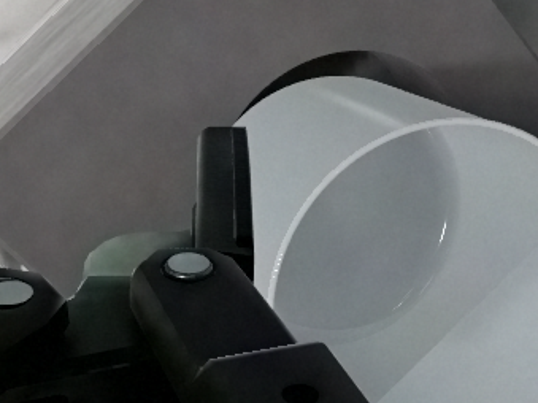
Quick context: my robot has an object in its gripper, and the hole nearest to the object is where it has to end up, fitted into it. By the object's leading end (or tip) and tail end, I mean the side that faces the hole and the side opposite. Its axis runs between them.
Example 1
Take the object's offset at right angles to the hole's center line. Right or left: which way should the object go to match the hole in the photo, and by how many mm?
Right, 5 mm

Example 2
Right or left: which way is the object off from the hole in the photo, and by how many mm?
Left, 5 mm

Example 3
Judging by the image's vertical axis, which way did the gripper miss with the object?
Down
